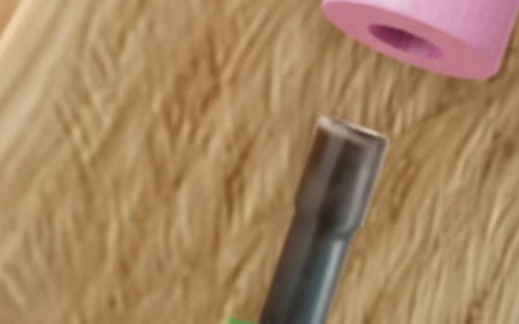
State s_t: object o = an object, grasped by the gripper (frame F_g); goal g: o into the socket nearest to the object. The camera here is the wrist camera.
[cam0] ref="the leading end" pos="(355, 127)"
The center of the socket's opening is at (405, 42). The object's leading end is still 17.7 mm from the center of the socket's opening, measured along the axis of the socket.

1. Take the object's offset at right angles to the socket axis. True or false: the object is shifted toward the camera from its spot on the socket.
False
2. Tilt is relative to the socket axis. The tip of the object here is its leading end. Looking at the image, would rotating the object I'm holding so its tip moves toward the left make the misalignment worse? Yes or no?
Yes
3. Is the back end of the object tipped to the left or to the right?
right
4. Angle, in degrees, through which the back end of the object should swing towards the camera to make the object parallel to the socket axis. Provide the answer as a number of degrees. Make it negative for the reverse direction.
10
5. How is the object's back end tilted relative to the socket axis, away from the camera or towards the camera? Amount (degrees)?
away, 10°
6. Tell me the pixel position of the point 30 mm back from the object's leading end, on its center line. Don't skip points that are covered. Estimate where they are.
(307, 275)
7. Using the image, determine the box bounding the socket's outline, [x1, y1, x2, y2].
[367, 24, 445, 59]
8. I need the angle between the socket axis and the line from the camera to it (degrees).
76°
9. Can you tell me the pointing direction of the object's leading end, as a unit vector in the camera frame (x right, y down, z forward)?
[0.32, -0.94, 0.08]
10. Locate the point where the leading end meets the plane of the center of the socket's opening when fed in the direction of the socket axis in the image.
(388, 45)
